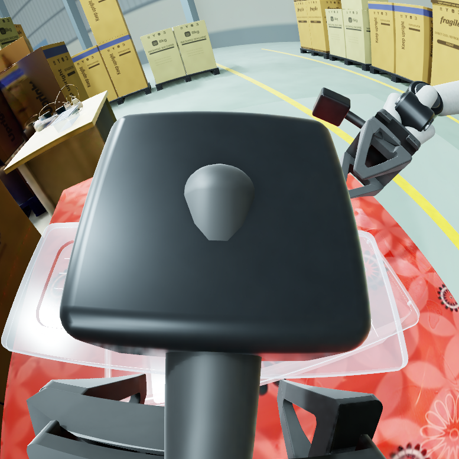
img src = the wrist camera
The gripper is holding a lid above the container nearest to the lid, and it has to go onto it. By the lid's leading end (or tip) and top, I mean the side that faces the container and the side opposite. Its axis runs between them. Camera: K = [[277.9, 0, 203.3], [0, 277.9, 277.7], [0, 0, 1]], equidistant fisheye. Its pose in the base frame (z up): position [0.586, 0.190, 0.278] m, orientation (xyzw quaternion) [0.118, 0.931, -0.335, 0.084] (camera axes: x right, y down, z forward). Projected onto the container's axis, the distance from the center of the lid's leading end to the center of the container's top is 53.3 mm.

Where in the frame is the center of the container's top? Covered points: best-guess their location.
(253, 312)
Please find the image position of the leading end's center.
(201, 290)
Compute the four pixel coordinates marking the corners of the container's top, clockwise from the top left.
(106, 301), (363, 227), (424, 317), (104, 410)
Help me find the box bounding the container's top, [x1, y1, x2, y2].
[104, 227, 424, 410]
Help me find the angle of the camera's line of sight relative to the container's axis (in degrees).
31°
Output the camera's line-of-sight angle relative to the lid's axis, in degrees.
30°
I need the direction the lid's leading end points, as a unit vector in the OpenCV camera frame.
[0.03, 0.54, 0.84]
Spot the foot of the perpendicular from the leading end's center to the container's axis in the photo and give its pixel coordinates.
(246, 272)
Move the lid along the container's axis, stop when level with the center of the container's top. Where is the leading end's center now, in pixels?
(217, 326)
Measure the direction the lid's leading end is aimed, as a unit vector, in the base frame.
[0.19, -0.14, -0.97]
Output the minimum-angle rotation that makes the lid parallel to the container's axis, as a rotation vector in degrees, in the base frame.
[8, 11, 0]
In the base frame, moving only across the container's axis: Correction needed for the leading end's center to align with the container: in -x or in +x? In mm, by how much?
-x, 32.8 mm
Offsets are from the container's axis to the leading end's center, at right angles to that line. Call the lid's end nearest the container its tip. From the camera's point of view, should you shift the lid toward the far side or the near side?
The far side
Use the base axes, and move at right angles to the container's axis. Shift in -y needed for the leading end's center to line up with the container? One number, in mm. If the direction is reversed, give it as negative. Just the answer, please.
4.0
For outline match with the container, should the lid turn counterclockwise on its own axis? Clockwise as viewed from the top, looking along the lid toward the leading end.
yes
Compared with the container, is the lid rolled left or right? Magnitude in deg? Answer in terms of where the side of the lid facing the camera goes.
left, 14°
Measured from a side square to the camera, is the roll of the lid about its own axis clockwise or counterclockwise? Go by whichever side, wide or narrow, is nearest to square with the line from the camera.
clockwise
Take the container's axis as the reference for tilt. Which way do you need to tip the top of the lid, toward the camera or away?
away
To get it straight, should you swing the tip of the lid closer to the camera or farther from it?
closer
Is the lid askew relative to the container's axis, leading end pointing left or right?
left
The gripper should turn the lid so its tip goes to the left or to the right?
So the tip goes to the right.
